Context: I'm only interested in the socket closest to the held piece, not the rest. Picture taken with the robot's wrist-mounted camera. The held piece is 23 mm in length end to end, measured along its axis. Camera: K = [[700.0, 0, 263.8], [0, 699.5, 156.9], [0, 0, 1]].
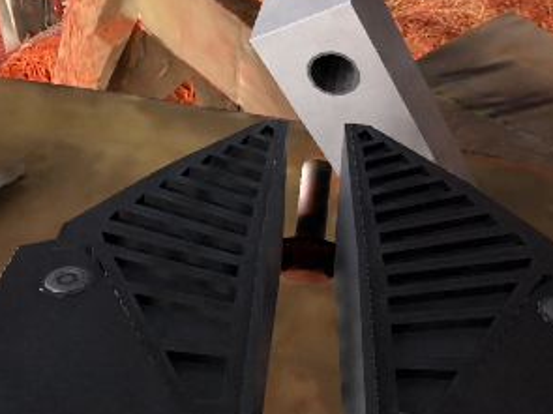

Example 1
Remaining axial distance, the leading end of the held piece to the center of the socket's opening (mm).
18.0 mm
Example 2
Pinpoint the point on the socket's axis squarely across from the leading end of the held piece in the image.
[321, 132]
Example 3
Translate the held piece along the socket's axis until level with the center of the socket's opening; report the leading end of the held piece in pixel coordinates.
[329, 105]
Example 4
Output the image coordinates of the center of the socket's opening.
[333, 74]
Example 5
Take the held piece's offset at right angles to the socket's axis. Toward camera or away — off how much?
8.1 mm away from the camera.
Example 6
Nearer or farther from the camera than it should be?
farther
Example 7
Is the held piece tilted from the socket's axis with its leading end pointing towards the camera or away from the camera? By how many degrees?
towards, 19°
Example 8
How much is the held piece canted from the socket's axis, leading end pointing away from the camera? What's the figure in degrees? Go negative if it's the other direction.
-19
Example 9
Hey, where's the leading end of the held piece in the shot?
[318, 164]
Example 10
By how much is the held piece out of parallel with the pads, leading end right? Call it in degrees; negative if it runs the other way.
2
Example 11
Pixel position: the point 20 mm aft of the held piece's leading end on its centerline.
[309, 264]
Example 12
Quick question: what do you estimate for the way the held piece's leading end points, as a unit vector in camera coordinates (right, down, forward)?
[0.11, -0.89, 0.43]
